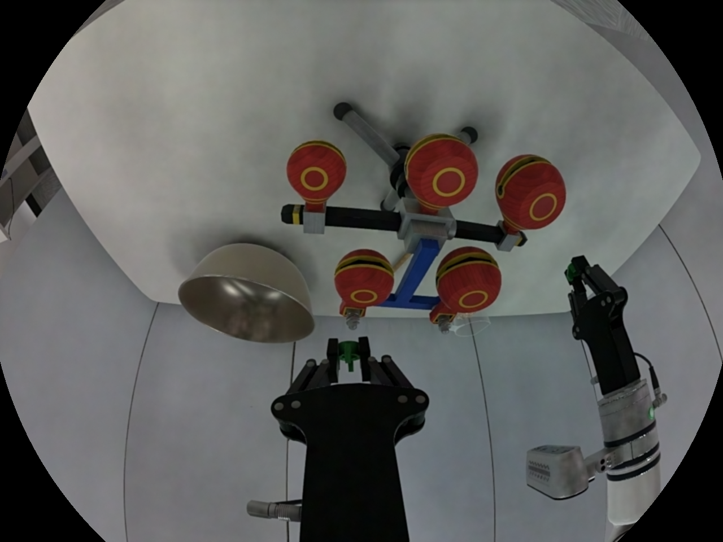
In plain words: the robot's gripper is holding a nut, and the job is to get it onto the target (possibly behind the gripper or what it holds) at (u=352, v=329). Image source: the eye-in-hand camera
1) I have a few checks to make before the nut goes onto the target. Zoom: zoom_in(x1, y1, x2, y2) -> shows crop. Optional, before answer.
zoom_in(300, 290, 400, 390)
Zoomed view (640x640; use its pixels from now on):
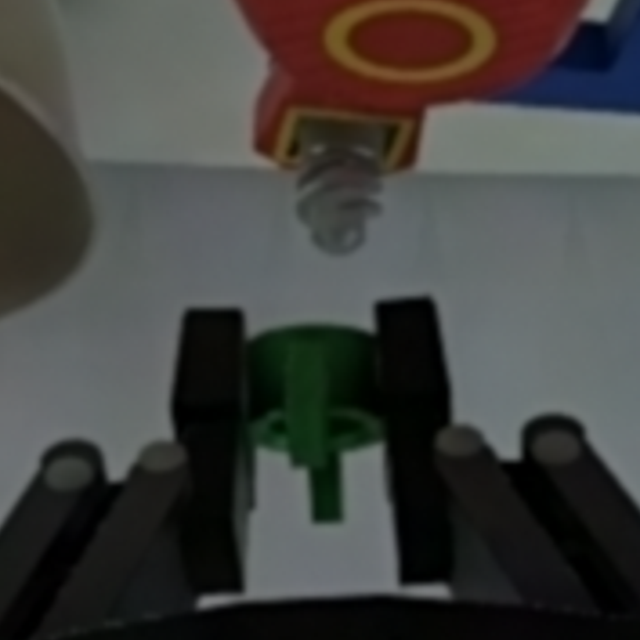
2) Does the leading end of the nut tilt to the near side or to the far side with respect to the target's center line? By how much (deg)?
1° to the far side
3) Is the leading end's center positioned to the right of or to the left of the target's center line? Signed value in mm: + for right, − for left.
-2.8
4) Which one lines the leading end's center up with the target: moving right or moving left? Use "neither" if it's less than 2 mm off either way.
Right
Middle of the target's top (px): (338, 249)
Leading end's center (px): (314, 347)
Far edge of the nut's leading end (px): (315, 373)
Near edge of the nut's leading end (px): (314, 320)
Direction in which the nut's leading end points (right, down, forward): [-0.04, -0.80, 0.60]
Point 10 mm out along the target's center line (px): (338, 324)
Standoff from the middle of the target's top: 13.1 mm
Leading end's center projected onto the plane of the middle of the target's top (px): (315, 249)
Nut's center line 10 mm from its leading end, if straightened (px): (314, 426)
